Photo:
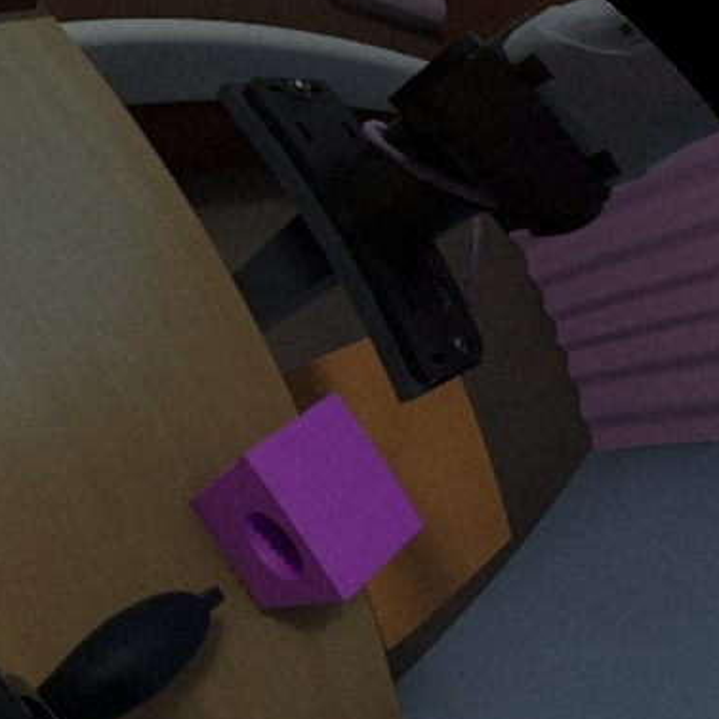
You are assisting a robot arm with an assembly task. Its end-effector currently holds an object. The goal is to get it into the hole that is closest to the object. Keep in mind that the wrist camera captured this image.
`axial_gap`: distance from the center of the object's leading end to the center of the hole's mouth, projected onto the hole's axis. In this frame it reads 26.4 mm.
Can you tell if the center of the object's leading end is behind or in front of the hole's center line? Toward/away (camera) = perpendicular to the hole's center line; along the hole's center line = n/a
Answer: in front
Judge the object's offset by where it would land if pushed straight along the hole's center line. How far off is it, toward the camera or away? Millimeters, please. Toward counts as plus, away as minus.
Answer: +4.4 mm
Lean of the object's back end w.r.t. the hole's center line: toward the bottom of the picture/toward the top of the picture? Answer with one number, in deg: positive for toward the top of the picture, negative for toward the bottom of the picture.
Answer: 0
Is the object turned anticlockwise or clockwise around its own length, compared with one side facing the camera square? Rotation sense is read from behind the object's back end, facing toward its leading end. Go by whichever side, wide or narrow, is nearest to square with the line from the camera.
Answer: clockwise
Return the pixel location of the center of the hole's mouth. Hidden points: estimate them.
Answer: (273, 547)
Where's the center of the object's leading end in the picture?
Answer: (219, 590)
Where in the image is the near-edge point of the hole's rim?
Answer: (288, 535)
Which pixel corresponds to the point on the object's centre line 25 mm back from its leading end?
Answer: (159, 637)
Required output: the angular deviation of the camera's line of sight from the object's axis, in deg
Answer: 70°
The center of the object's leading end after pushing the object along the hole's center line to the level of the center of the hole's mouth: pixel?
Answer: (277, 544)
